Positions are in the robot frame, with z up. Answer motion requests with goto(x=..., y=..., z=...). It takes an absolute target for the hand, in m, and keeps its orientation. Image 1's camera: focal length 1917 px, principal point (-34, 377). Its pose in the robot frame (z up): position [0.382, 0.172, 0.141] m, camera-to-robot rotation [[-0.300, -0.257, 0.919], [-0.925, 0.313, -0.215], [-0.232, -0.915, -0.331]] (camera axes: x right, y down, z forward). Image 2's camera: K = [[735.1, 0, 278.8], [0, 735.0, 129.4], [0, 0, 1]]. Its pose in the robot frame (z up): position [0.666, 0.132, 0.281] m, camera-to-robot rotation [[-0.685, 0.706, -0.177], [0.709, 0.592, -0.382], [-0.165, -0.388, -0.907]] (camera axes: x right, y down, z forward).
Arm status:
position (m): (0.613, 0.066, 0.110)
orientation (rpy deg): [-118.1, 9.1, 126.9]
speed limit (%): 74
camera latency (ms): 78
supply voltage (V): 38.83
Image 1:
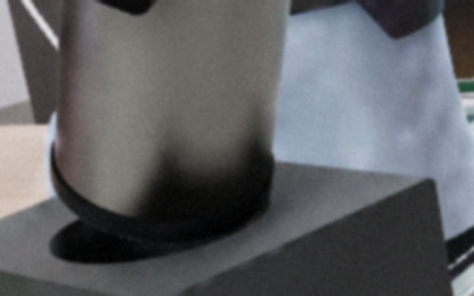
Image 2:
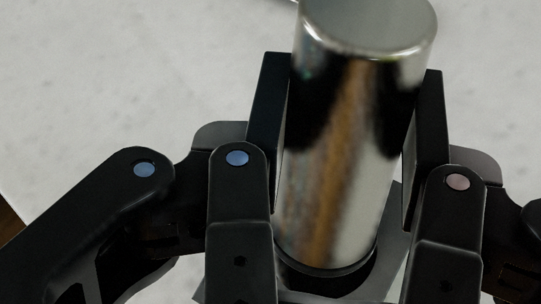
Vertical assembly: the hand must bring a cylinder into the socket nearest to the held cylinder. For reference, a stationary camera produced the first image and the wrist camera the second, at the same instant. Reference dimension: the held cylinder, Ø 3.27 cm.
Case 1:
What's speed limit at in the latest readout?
74%

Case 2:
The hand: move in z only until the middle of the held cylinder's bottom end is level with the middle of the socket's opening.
goto(x=0.613, y=0.066, z=0.102)
